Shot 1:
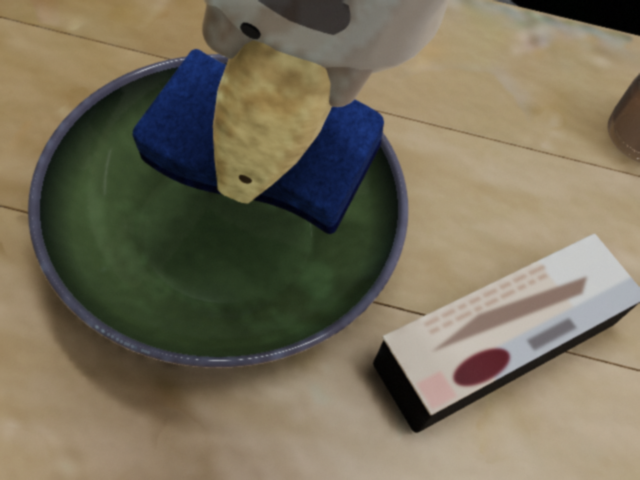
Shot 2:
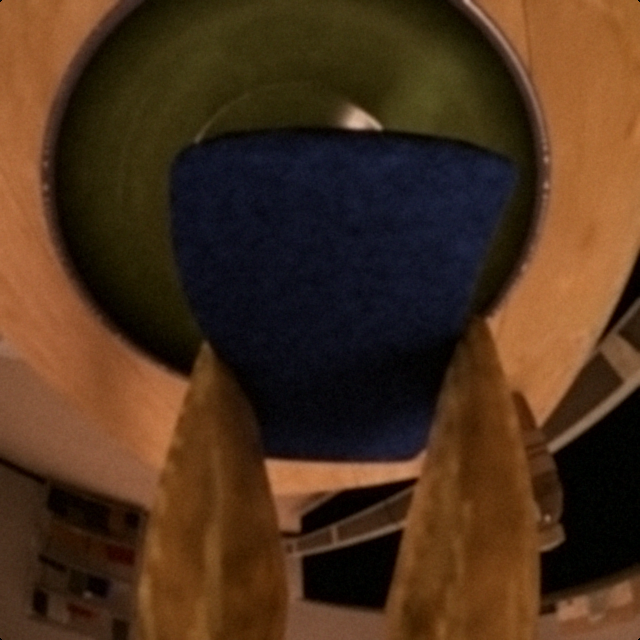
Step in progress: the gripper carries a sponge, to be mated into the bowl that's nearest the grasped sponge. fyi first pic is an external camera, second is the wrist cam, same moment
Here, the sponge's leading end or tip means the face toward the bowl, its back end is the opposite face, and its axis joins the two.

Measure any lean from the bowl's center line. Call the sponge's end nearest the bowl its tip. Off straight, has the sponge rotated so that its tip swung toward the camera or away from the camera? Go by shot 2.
Away from the camera

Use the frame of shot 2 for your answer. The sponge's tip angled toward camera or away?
away

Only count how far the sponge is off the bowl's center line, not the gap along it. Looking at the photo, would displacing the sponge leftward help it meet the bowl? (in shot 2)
Yes

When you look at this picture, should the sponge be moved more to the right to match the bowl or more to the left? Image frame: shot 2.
left

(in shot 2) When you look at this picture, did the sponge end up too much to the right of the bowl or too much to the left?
right

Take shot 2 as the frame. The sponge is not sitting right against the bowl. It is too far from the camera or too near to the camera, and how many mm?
Too far from the camera, by 15 mm.

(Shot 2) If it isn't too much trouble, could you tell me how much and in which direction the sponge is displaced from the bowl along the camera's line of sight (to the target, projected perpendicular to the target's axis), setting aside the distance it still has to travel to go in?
15 mm away from the camera

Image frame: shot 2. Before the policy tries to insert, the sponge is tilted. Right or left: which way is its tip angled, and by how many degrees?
Right, 5 degrees

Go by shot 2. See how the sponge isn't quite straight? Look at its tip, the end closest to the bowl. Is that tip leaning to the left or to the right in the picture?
Right
